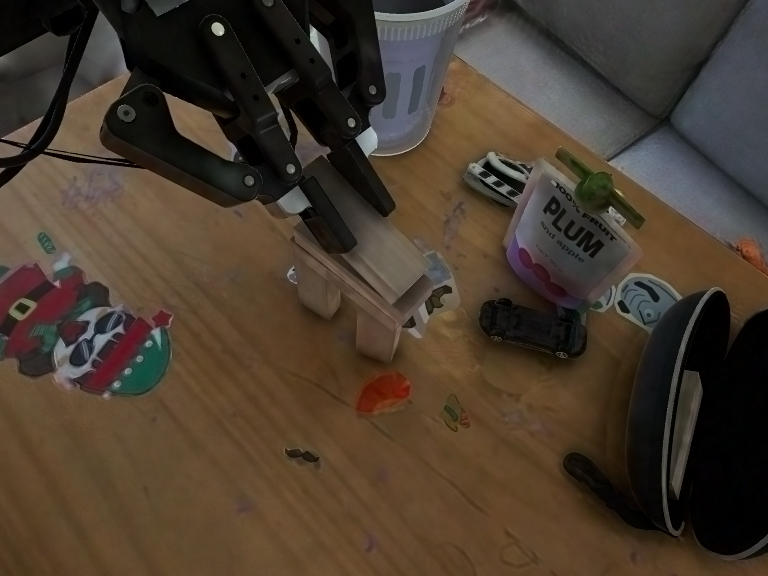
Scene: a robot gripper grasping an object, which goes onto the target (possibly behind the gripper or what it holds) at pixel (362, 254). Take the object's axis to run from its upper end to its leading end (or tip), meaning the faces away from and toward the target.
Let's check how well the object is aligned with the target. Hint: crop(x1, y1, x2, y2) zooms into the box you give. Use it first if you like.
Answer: crop(190, 110, 490, 410)
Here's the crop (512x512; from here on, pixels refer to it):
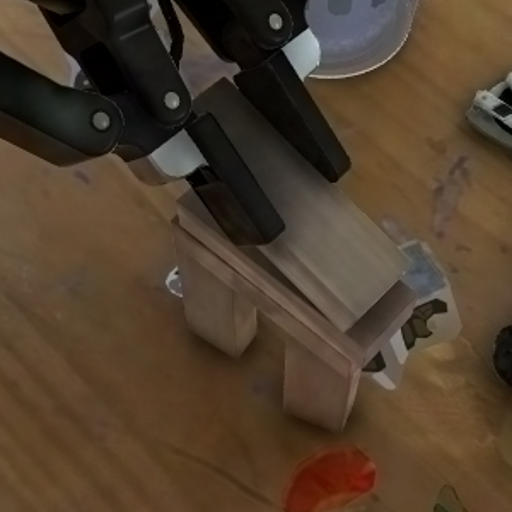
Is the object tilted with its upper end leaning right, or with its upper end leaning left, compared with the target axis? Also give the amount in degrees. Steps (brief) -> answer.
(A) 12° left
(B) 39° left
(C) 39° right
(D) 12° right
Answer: Leading end at [278, 214]
10 mm back along its center line: [285, 200]
If it were straight, that would be at [278, 195]
The difference has a component of 7.1 px right
At about 3.58 px/mm, that's 7.1 / 3.58 = 2.0 mm
Its upper end leans asin(2.0 / 10) = 12° that way, so its leading end points left
Final answer: D
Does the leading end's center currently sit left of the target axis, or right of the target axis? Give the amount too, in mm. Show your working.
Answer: Leading end at [278, 214], target at [295, 245]
Gap along the axis ≈ 12.2 mm
Pushed straight on, it lands at [277, 236]
Its miss has a component of 17.5 px left
Scale that way ≈ 3.33 px/mm
Offset = 17.5 / 3.33 = 5.3 mm
Final answer: 5.3 mm left
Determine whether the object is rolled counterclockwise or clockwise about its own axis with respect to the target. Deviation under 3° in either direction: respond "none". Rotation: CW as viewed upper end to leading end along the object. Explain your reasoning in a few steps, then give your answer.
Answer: Across its leading end, its midline runs from [187, 124] to [371, 307]
Matched to the target, that would run from [184, 125] to [372, 305]
So it's rolled about 1° clockwise
Final answer: none
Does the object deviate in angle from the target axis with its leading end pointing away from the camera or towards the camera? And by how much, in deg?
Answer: 7° away
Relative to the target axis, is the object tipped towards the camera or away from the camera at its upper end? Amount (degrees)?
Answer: 7° towards
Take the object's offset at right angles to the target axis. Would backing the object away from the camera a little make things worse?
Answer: Yes
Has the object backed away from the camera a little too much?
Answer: Yes
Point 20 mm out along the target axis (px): [297, 209]
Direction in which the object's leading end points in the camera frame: [-0.26, 0.32, 0.91]
